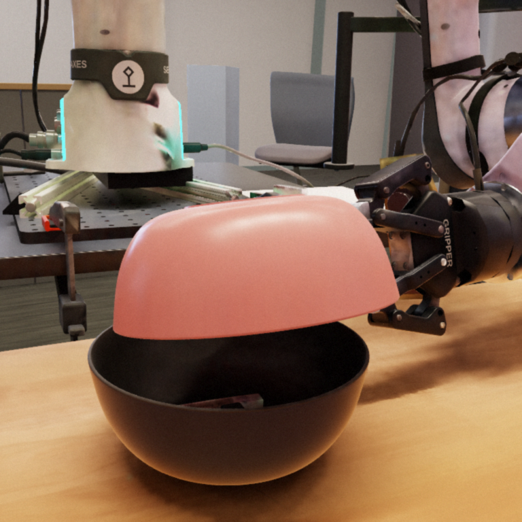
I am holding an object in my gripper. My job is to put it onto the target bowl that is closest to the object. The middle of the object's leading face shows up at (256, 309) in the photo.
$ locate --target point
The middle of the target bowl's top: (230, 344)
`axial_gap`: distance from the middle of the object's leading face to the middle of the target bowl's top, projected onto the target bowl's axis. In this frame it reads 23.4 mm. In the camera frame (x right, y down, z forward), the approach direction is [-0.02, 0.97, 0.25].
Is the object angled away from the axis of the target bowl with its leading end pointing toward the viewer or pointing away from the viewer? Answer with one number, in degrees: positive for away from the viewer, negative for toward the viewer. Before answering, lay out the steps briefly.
If it were straight, the object would be seen about 71° from end-on
It's seen about 82° from end-on
Its upper end leans 82 - 71 = 11° away from the viewer, so its leading end points toward the viewer
Final answer: -11

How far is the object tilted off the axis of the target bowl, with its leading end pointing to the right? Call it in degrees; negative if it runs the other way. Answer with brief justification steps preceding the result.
Leading end at (256, 309)
50 mm back along its center line: (247, 227)
If it were straight, that would be at (257, 228)
The difference has a component of 10.1 px to the left
At about 1.69 px/mm, that's 10.1 / 1.69 = 6.0 mm
Its upper end leans asin(6.0 / 50) = 7° that way, so its leading end points to the right
Final answer: 7

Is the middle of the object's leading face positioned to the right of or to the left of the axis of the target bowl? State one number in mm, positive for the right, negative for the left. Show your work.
Leading end at (256, 309), target bowl at (230, 344)
Gap along the axis ≈ 23.4 mm
Pushed straight on, it lands at (256, 346)
Its miss has a component of 26.0 px to the right
Scale that way ≈ 1.63 px/mm
Offset = 26.0 / 1.63 = 16.0 mm
Final answer: 16.0

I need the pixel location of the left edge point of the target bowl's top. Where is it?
(90, 343)

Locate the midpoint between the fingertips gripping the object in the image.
(324, 265)

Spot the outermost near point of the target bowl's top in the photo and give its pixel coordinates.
(226, 410)

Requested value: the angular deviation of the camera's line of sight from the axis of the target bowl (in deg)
68
